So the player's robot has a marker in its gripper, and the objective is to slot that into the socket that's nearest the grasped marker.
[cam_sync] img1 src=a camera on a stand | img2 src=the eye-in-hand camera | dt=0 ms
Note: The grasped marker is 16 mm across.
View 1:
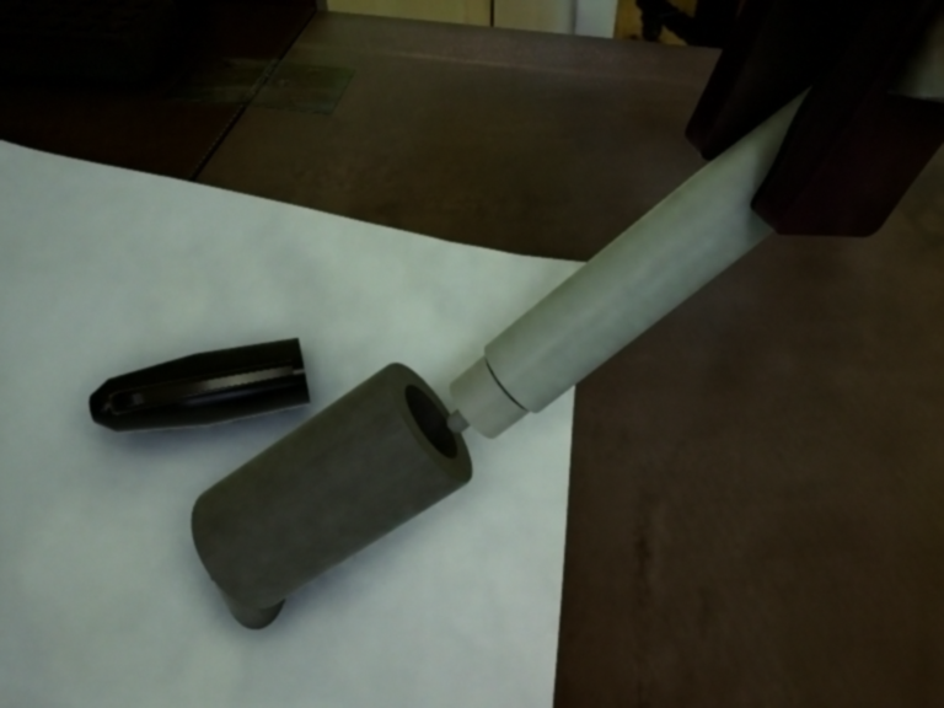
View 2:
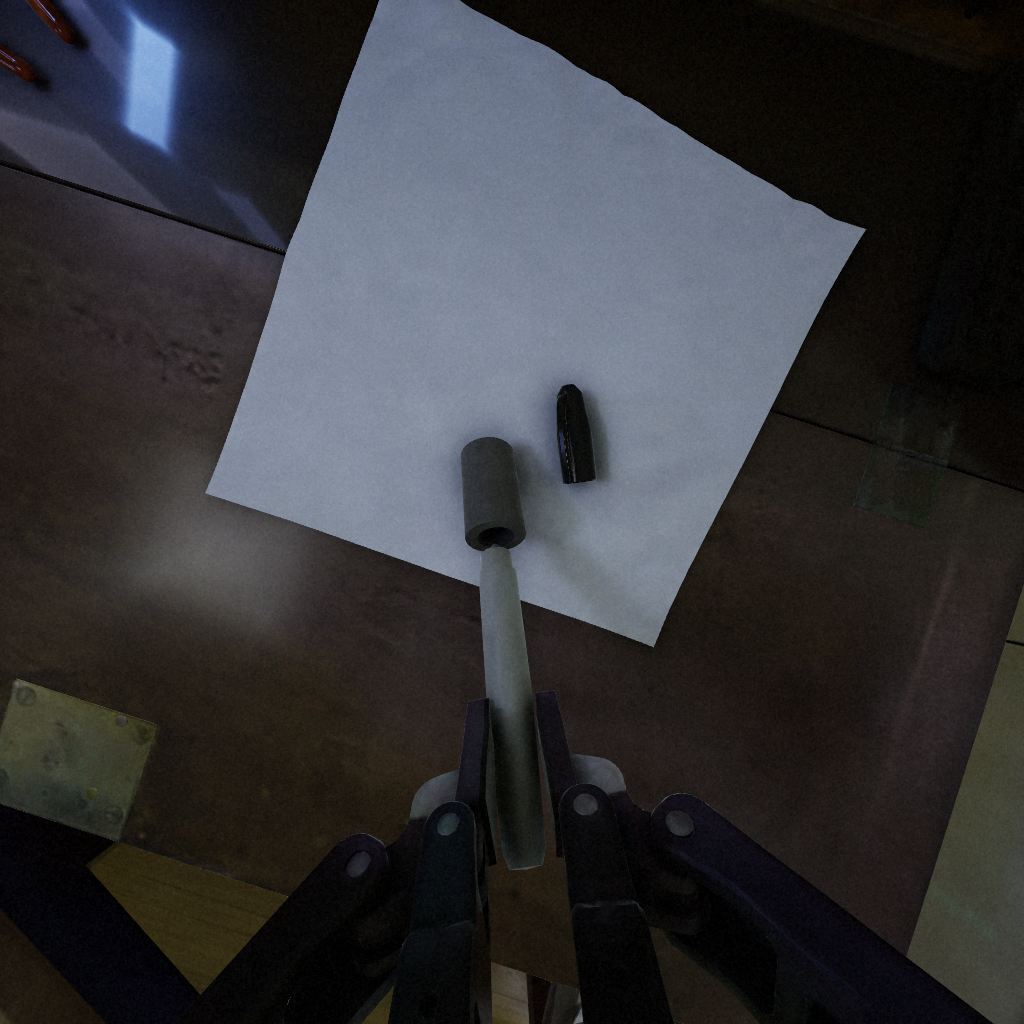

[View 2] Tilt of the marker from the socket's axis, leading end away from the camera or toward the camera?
Away
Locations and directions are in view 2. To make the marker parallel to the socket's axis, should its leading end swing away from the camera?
No
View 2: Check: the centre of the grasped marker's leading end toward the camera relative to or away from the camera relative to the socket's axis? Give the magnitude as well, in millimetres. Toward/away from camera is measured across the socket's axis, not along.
Away, 3.7 mm
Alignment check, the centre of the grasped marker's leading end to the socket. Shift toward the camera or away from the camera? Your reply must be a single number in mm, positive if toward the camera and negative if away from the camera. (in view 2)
3.7
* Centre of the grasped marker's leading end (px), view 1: (449, 428)
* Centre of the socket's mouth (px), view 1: (431, 421)
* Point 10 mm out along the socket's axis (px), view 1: (474, 393)
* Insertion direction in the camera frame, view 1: [-0.81, 0.55, 0.21]
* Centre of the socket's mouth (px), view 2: (496, 537)
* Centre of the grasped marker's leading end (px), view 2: (494, 544)
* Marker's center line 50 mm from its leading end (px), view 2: (504, 653)
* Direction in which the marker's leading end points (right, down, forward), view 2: [-0.10, -0.74, 0.67]
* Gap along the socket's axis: 1.6 mm
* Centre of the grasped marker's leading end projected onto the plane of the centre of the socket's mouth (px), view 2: (494, 541)
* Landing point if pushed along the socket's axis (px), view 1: (443, 432)
